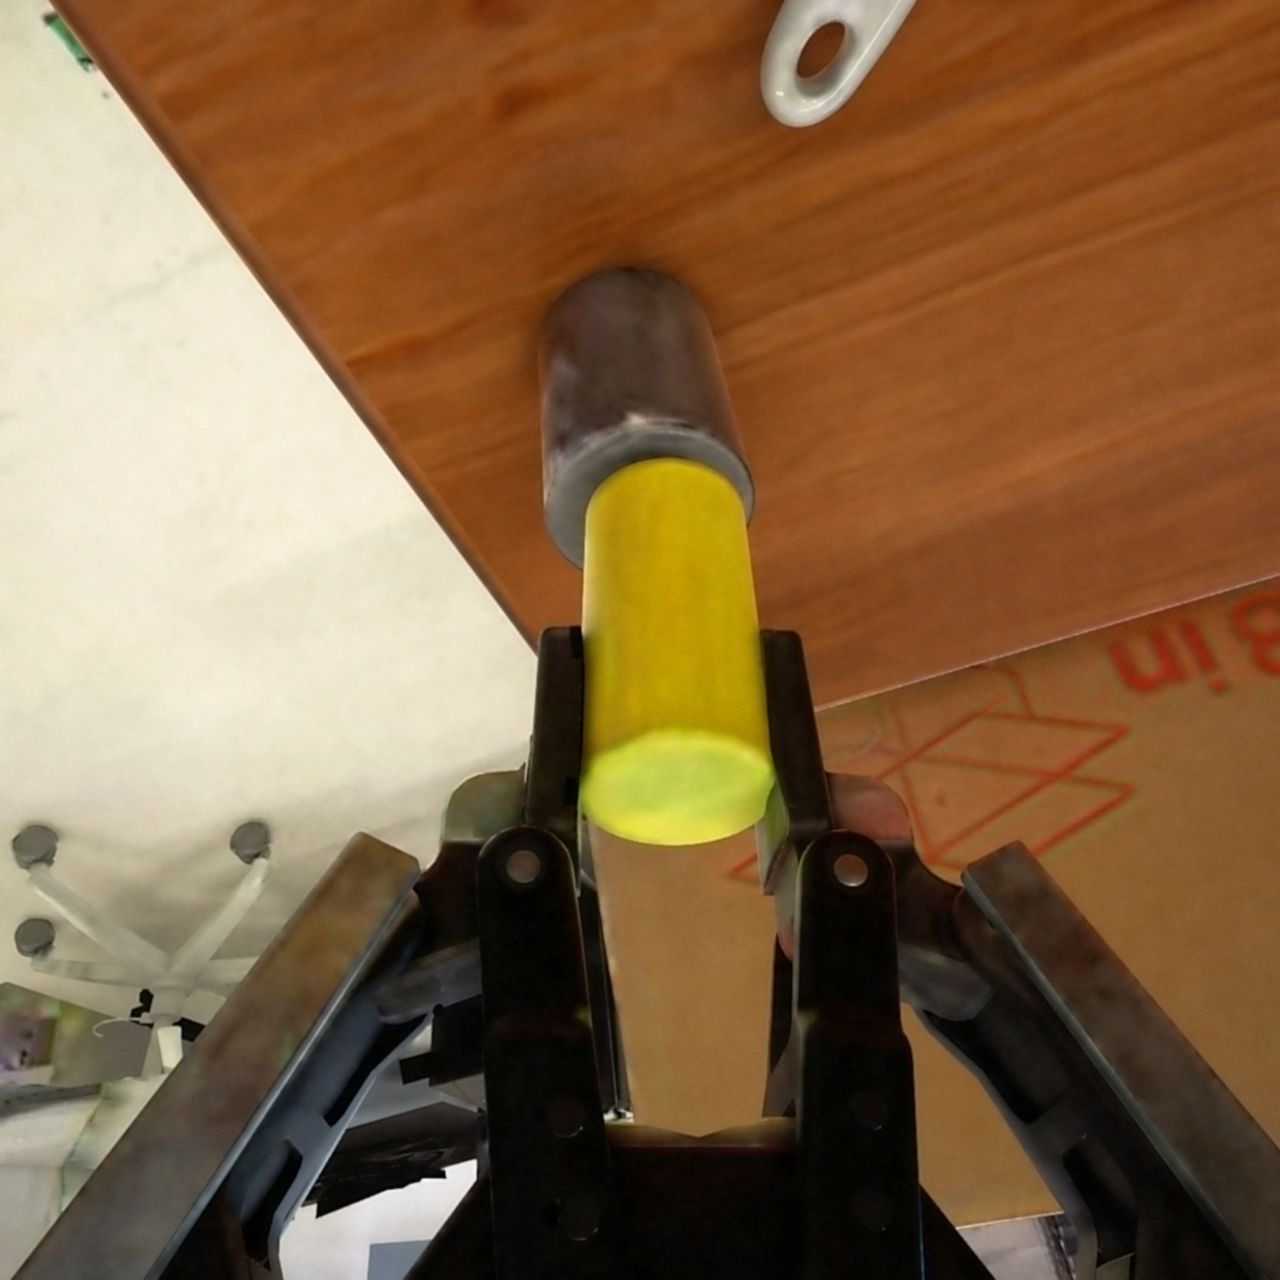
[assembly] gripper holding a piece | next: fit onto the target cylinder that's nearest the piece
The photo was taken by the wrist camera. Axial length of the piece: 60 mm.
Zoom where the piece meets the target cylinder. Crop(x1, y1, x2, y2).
crop(230, 130, 970, 870)
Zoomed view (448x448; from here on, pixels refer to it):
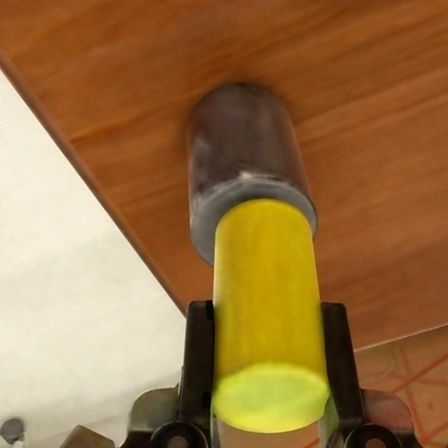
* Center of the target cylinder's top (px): (254, 232)
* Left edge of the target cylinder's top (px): (191, 242)
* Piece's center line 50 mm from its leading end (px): (269, 369)
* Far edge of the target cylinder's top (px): (262, 276)
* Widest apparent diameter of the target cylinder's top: 129 px
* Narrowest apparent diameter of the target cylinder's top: 98 px
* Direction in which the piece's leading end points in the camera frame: [-0.01, -0.76, 0.65]
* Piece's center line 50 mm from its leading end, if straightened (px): (285, 366)
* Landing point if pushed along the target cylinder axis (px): (259, 210)

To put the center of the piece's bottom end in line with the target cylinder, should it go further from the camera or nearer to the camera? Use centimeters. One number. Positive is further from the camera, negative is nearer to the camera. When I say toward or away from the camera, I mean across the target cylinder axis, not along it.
0.9

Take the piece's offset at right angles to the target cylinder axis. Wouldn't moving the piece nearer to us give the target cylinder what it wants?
No

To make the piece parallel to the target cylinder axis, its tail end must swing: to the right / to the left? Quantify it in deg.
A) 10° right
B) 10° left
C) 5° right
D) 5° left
C

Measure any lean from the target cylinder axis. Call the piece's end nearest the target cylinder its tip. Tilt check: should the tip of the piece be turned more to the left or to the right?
left
